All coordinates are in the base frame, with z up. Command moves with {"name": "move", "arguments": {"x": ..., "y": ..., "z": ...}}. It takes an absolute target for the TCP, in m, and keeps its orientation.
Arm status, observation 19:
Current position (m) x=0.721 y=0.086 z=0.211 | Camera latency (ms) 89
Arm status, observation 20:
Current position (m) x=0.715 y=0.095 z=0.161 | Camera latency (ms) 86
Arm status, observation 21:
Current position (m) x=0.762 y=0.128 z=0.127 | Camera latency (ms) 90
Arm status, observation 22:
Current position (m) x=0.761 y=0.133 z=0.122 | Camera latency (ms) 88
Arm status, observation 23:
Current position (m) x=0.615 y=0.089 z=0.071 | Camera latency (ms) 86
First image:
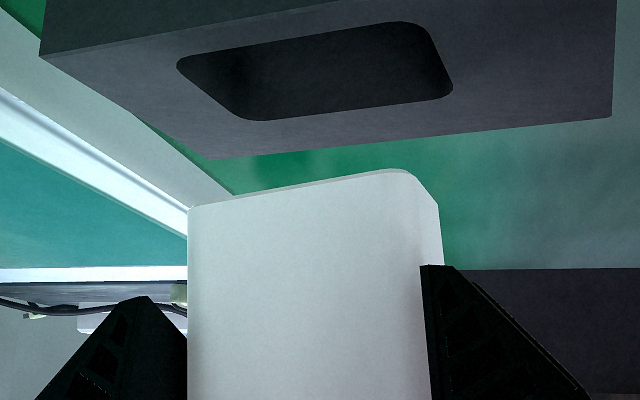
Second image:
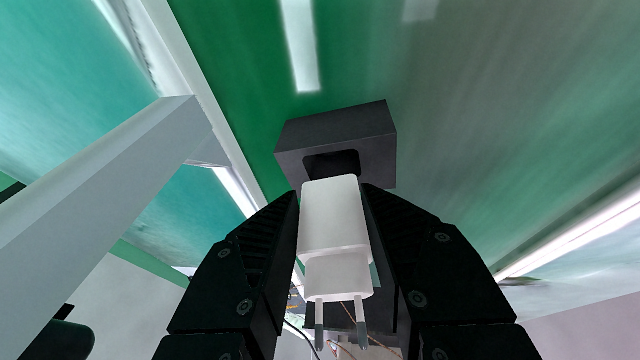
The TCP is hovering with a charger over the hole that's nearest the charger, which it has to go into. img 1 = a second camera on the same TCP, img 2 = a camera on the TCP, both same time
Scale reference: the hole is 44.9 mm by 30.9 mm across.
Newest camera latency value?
86 ms
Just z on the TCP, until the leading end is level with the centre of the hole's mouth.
{"name": "move", "arguments": {"x": 0.615, "y": 0.089, "z": 0.048}}
